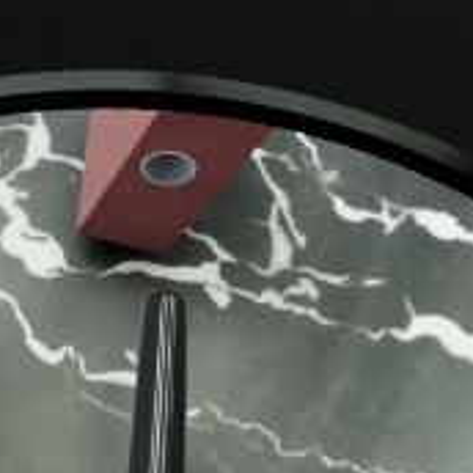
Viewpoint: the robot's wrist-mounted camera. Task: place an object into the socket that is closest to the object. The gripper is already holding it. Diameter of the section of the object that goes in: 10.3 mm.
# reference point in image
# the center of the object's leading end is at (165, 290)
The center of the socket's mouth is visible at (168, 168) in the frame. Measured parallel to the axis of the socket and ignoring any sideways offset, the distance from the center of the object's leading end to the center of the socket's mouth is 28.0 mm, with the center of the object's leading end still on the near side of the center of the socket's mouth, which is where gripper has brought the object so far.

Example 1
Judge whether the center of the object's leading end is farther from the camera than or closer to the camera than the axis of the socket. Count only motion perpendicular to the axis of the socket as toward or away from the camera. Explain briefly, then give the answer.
Leading end at (165, 290), socket at (168, 168)
Gap along the axis ≈ 28.0 mm
Pushed straight in, it lands at (170, 181)
Its miss has a component of 13.2 px farther from the camera
Scale that way ≈ 2.63 px/mm
Offset = 13.2 / 2.63 = 5.0 mm
Answer: Farther
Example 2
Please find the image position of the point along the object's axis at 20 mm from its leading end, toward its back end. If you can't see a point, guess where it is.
(161, 379)
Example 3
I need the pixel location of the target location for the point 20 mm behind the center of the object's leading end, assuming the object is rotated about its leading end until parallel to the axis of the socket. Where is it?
(162, 379)
